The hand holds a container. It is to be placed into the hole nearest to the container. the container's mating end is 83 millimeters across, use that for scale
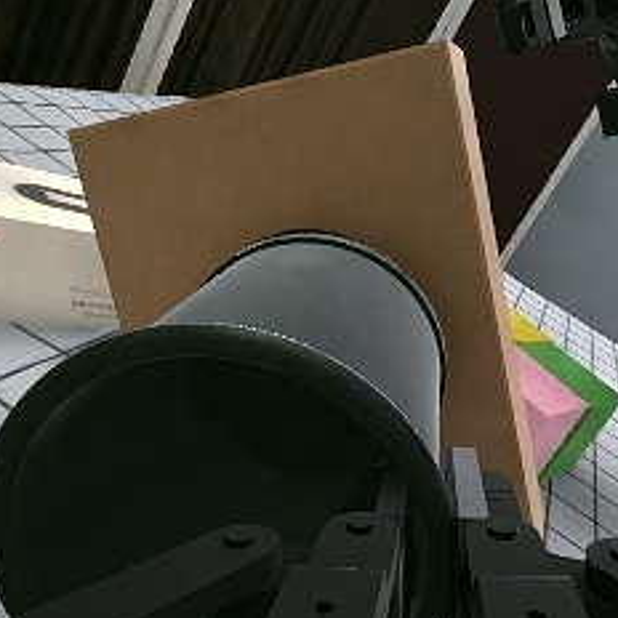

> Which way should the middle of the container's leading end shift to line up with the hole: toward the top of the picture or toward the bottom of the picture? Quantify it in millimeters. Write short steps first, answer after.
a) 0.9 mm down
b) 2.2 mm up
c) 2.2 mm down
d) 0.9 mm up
Leading end at (314, 362), hole at (312, 356)
Gap along the axis ≈ 12.4 mm
Pushed straight in, it lands at (327, 350)
Its miss has a component of 6.2 px toward the top of the picture
Scale that way ≈ 2.87 px/mm
Offset = 6.2 / 2.87 = 2.2 mm
Answer: c
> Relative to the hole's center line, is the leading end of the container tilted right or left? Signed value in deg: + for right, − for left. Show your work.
Leading end at (314, 362)
50 mm back along its center line: (277, 439)
If it were straight, that would be at (245, 424)
The difference has a component of 29.9 px right
At about 3.79 px/mm, that's 29.9 / 3.79 = 7.9 mm
Its rear end leans asin(7.9 / 50) = 9° that way, so its leading end points left
Answer: -9
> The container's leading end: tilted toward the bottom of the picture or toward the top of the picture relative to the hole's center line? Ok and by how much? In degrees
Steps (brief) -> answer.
Leading end at (314, 362)
50 mm back along its center line: (277, 439)
If it were straight, that would be at (245, 424)
The difference has a component of 13.0 px toward the bottom of the picture
At about 3.78 px/mm, that's 13.0 / 3.78 = 3.4 mm
Its rear end leans asin(3.4 / 50) = 4° that way, so its leading end points toward the top of the picture
Answer: 4° up
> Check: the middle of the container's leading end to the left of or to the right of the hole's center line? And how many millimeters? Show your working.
Leading end at (314, 362), hole at (312, 356)
Gap along the axis ≈ 12.4 mm
Pushed straight in, it lands at (327, 350)
Its miss has a component of 15.1 px right
Scale that way ≈ 2.86 px/mm
Offset = 15.1 / 2.86 = 5.3 mm
Answer: 5.3 mm right
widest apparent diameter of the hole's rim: 255 px
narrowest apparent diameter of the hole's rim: 230 px
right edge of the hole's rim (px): (438, 364)
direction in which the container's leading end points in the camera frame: [0.05, -0.28, 0.96]
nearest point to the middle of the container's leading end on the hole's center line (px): (299, 367)
